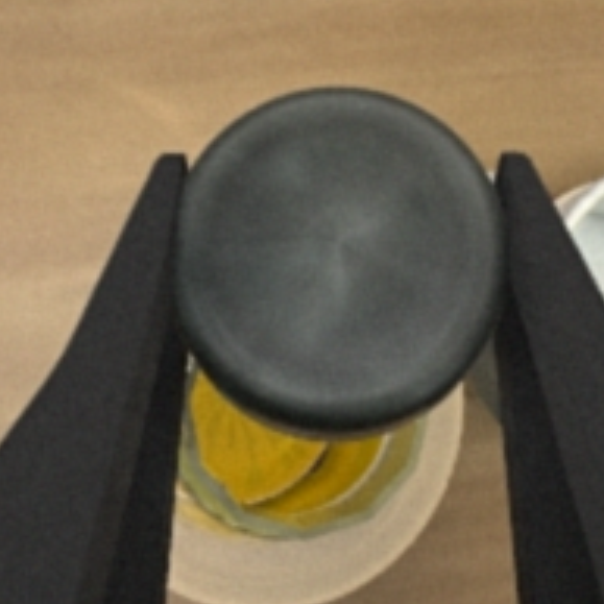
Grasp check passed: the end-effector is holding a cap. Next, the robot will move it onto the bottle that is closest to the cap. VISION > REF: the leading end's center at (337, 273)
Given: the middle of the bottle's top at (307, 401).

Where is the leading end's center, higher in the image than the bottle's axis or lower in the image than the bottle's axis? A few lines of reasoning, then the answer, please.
Leading end at (337, 273), bottle at (307, 401)
Gap along the axis ≈ 17.6 mm
Pushed straight on, it lands at (319, 284)
Its miss has a component of 117.7 px toward the top of the picture
Scale that way ≈ 7.2 px/mm
Offset = 117.7 / 7.2 = 16.3 mm
So: Higher
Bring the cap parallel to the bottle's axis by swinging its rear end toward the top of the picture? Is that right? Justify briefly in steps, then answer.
Leading end at (337, 273)
10 mm back along its center line: (337, 256)
If it were straight, that would be at (348, 266)
The difference has a component of 9.5 px toward the top of the picture
At about 8.28 px/mm, that's 9.5 / 8.28 = 1.1 mm
Its rear end leans asin(1.1 / 10) = 6° that way, so its leading end points toward the bottom of the picture
So: No
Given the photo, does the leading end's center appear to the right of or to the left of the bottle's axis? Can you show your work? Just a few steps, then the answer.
Leading end at (337, 273), bottle at (307, 401)
Gap along the axis ≈ 17.6 mm
Pushed straight on, it lands at (319, 284)
Its miss has a component of 10.0 px to the right
Scale that way ≈ 6.89 px/mm
Offset = 10.0 / 6.89 = 1.5 mm
So: Right
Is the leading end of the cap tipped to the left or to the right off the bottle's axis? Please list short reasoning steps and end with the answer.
Leading end at (337, 273)
10 mm back along its center line: (337, 256)
If it were straight, that would be at (348, 266)
The difference has a component of 10.7 px to the left
At about 8.06 px/mm, that's 10.7 / 8.06 = 1.3 mm
Its rear end leans asin(1.3 / 10) = 7° that way, so its leading end points to the right
So: Right
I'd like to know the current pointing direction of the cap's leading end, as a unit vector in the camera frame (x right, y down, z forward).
[-0.05, 0.41, 0.91]
